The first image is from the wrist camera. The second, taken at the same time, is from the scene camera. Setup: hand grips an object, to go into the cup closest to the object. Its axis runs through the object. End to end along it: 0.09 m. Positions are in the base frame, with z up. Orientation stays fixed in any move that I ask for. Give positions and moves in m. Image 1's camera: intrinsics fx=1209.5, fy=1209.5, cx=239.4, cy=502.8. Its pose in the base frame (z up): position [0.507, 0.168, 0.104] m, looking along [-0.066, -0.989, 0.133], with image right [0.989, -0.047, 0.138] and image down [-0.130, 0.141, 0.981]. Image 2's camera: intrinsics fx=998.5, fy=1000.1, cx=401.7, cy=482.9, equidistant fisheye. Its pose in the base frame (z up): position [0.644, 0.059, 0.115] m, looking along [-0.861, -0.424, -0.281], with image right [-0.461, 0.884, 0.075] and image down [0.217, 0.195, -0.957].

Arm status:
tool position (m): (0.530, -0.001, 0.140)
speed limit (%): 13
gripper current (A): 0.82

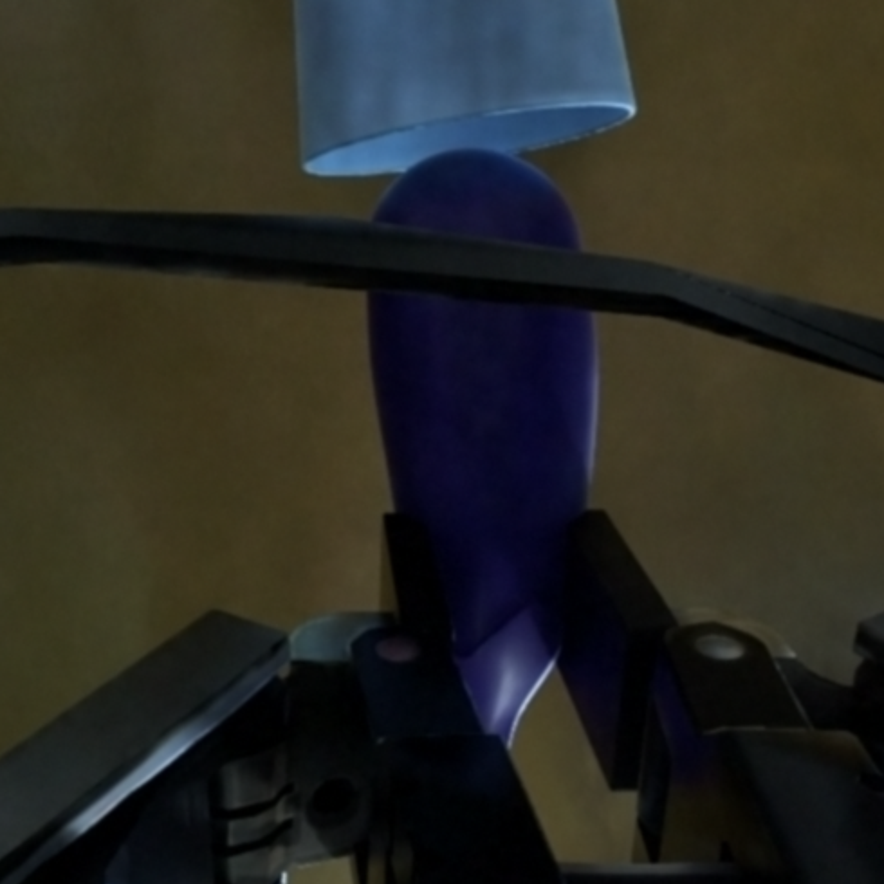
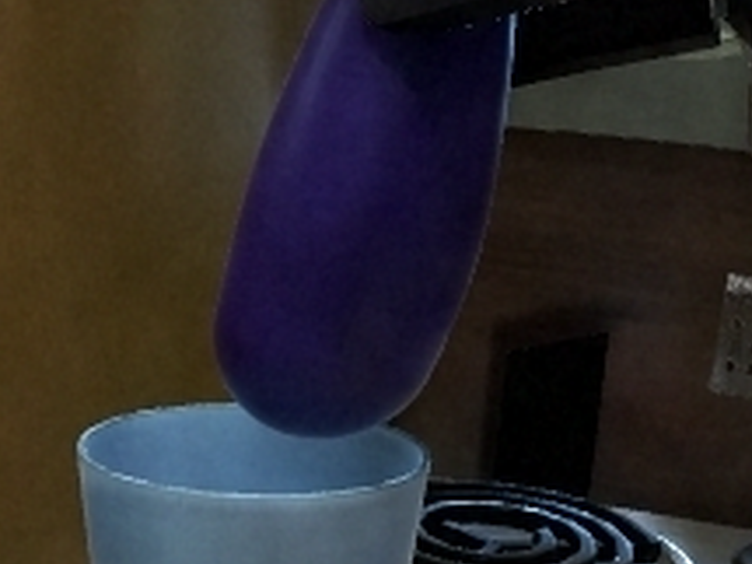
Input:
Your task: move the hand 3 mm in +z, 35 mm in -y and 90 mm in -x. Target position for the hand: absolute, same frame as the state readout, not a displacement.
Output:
(0.440, -0.036, 0.143)

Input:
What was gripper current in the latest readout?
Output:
0.82 A
